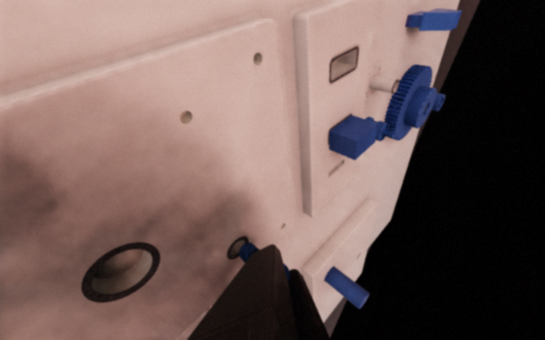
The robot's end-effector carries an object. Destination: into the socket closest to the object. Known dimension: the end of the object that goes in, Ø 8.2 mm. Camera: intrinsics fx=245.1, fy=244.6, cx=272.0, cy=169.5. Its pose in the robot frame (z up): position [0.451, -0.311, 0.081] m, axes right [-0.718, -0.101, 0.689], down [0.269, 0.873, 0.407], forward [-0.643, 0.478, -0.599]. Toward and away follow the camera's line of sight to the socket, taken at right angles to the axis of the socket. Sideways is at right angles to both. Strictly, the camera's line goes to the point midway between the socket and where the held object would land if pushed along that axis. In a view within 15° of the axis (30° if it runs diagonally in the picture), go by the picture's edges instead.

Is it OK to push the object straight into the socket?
No. Swing the object's rear end 27° away from the camera, pivoting on its leading end. Shift the object 1.8 mm down in the image. Then guide it straight in.
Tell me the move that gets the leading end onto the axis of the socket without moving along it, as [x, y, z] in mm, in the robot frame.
[1.6, 0.9, 0.0]
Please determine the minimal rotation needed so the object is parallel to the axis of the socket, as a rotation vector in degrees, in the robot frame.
[-23, -16, 0]
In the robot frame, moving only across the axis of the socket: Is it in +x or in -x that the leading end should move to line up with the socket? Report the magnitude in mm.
+x, 1.6 mm
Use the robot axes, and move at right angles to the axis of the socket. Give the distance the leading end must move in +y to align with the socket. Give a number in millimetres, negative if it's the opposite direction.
0.9
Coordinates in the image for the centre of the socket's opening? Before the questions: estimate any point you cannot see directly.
x=238, y=248
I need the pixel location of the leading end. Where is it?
x=247, y=250
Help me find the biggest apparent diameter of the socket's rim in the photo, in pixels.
20 px
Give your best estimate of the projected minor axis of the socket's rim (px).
10 px
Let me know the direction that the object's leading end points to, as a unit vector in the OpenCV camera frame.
[-0.46, -0.10, 0.88]
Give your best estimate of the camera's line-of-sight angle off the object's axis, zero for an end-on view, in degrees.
32°
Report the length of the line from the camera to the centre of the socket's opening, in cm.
12.3 cm
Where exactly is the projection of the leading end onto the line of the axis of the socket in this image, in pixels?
x=244, y=254
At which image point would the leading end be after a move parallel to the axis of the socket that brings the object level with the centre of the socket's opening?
x=241, y=245
